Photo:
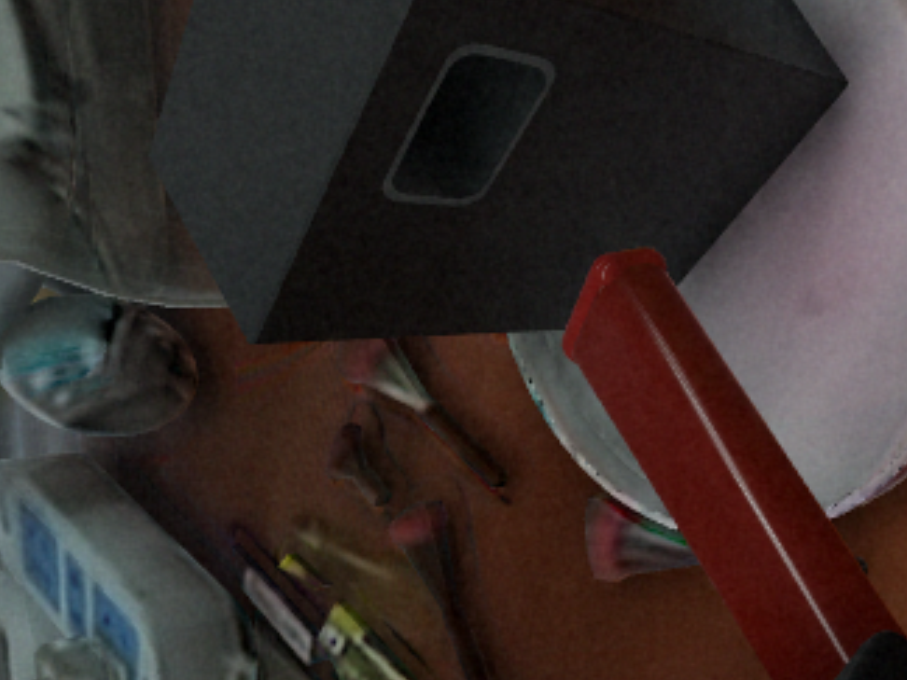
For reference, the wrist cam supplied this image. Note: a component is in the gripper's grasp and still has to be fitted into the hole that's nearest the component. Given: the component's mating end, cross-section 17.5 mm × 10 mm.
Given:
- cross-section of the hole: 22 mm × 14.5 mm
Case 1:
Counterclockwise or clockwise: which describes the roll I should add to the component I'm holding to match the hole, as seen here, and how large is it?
Clockwise, 14°.
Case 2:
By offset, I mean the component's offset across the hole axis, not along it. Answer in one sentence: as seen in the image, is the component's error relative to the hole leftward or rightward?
Its error is rightward.
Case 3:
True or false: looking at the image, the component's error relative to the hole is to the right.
True
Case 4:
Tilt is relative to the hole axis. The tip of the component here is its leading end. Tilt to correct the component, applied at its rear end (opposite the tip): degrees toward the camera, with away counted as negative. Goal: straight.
-3°
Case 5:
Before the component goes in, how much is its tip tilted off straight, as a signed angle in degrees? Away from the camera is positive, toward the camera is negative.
+3°
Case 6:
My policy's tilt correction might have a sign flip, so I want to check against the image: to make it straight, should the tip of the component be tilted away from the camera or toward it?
The tip should be tilted toward the camera.
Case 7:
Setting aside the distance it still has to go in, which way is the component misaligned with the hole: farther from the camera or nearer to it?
Farther
